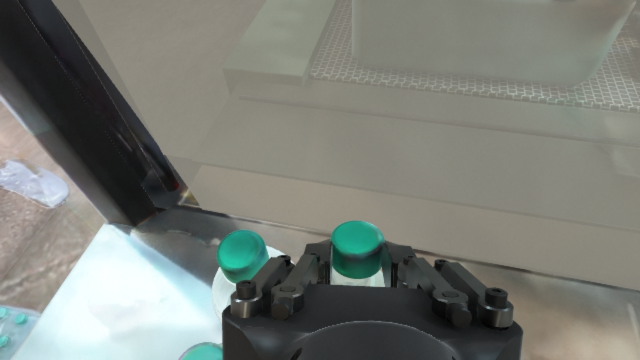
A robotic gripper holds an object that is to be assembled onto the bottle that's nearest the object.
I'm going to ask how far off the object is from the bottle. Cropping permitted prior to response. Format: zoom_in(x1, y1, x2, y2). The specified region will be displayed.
zoom_in(290, 210, 410, 330)
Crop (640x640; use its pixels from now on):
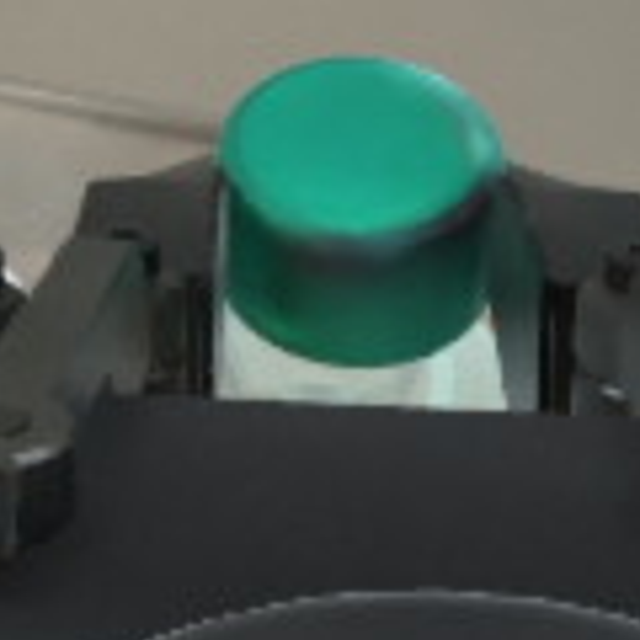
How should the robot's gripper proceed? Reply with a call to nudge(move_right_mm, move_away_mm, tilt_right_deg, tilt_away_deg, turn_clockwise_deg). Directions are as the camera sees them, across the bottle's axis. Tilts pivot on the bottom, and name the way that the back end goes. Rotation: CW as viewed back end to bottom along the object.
nudge(-3.9, -2.1, -1, -15, 0)
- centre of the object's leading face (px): [353, 260]
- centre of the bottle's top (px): [316, 302]
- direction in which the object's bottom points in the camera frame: [0.01, 0.81, 0.58]
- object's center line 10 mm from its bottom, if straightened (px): [355, 215]
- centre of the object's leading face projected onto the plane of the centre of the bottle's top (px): [352, 287]
